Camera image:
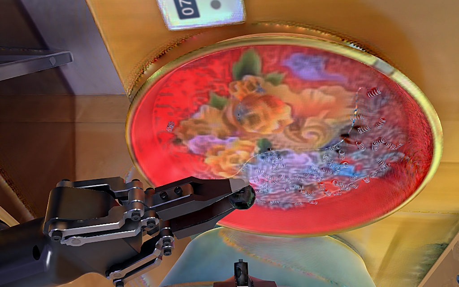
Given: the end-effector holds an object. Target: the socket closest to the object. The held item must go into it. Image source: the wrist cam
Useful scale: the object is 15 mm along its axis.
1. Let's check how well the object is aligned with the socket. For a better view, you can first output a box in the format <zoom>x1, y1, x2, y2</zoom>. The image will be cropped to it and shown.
<zoom>180, 147, 320, 287</zoom>
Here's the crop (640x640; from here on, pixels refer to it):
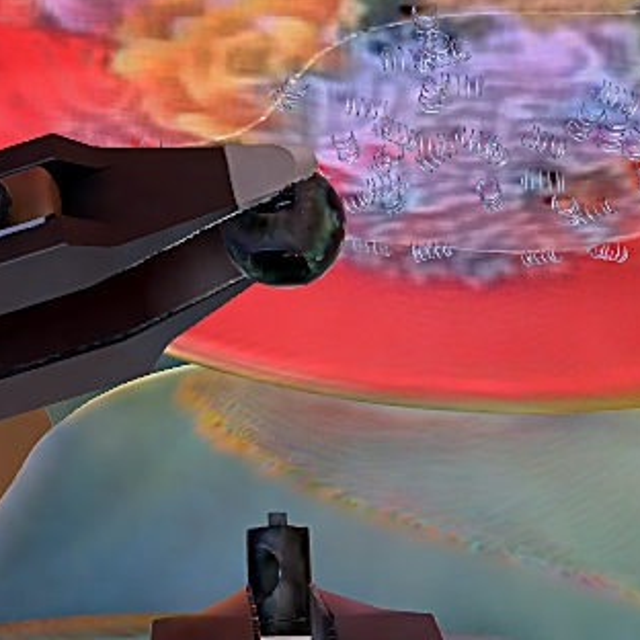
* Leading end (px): (277, 513)
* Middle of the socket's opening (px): (278, 266)
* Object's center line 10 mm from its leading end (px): (280, 594)
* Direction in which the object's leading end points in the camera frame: [-0.03, -0.90, 0.43]
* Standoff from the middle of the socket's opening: 35.2 mm
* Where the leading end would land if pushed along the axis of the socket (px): (303, 277)
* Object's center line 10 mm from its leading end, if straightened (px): (268, 589)
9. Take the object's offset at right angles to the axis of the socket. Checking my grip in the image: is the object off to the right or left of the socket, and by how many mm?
Right, 3.6 mm
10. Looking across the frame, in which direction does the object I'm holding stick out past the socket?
To the right.
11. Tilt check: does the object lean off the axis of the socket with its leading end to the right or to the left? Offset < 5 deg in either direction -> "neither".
Left
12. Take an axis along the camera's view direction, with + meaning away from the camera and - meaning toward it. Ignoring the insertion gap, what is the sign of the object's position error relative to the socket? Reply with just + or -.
+
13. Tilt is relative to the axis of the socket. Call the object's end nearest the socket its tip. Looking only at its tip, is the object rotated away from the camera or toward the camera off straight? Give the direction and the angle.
Toward the camera, 14.4°
